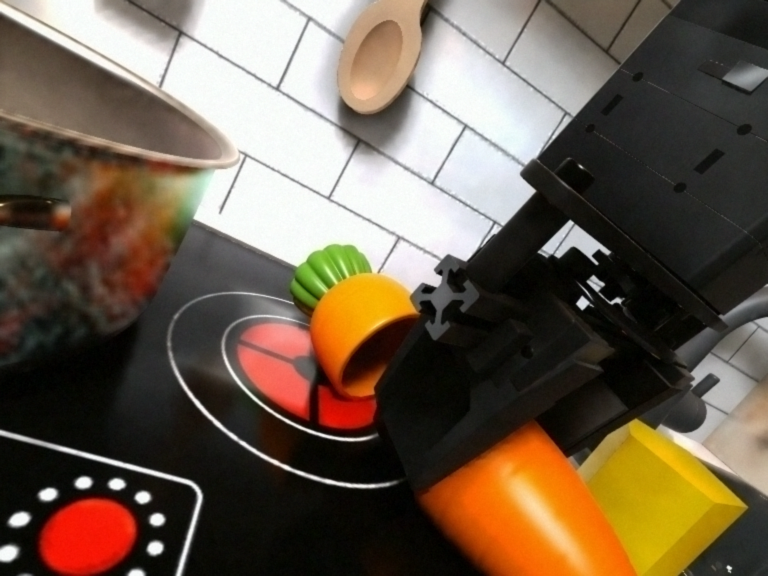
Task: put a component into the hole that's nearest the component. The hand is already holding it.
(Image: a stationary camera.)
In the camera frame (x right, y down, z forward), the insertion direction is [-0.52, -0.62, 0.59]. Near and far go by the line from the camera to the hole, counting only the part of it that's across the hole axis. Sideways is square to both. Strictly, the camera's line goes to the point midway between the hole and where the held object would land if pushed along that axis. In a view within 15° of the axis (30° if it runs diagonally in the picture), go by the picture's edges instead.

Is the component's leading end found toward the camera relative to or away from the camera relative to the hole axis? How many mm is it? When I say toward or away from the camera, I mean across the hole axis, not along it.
Away, 4.3 mm

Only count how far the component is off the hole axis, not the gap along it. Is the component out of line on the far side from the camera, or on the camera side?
On the far side from the camera, 4.3 mm.

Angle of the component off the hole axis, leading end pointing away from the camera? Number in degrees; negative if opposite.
10.2

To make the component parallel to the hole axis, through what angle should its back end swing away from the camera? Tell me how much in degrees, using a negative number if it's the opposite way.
10.2

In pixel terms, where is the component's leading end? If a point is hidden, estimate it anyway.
[419, 396]

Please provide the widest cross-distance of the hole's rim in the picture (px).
109 px

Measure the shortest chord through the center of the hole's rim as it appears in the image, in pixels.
52 px

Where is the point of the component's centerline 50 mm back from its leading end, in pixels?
[555, 551]

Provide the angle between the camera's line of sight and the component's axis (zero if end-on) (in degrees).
58.0 degrees

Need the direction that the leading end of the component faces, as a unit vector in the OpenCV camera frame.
[-0.52, -0.47, 0.71]

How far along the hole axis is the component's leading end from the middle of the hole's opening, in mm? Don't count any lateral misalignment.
13.9 mm

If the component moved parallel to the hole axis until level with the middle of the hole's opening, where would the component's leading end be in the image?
[394, 363]

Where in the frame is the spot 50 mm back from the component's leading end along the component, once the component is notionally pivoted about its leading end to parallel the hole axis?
[545, 565]
